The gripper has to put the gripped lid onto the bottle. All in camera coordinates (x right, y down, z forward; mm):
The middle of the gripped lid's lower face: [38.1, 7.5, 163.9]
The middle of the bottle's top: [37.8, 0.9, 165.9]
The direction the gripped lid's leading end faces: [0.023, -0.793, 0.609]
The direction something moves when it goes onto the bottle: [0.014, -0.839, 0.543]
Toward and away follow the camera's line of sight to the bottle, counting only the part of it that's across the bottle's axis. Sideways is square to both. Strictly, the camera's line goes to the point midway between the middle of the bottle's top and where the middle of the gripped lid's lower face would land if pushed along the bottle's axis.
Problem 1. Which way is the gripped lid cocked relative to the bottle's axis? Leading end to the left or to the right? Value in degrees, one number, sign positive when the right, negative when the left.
-0.6
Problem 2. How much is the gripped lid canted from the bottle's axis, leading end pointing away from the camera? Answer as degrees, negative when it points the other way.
+4.6
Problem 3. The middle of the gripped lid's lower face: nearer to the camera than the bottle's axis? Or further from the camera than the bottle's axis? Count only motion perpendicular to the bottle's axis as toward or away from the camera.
Further
